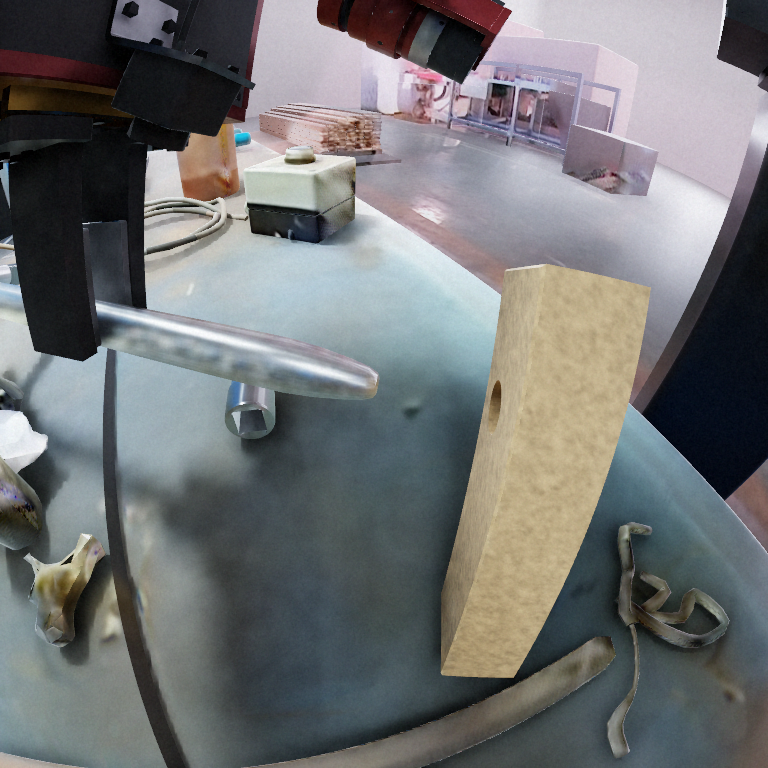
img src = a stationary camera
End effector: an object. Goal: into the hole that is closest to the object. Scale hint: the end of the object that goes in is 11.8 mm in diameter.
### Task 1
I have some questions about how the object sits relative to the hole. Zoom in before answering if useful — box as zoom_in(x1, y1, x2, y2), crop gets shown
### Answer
zoom_in(190, 190, 600, 600)
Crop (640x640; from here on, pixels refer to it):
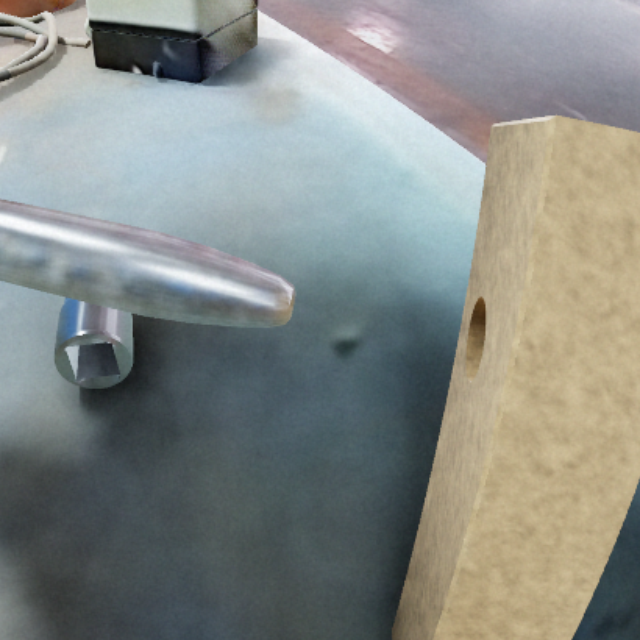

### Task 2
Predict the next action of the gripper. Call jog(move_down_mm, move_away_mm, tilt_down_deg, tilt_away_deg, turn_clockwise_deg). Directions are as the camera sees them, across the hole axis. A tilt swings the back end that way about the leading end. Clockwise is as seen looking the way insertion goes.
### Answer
jog(1.5, -8.4, 5, 2, 0)

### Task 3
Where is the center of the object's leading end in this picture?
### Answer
(293, 305)

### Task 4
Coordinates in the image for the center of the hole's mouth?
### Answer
(475, 339)

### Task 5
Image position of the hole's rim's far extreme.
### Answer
(467, 337)

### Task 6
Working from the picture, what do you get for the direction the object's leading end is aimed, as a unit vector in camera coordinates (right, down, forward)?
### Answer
[0.97, 0.22, -0.04]

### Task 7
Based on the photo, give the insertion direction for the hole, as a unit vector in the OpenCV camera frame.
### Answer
[0.99, 0.13, -0.08]

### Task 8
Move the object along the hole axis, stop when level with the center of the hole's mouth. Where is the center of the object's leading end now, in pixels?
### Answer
(466, 328)

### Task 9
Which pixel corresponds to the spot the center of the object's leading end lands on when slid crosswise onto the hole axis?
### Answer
(286, 314)
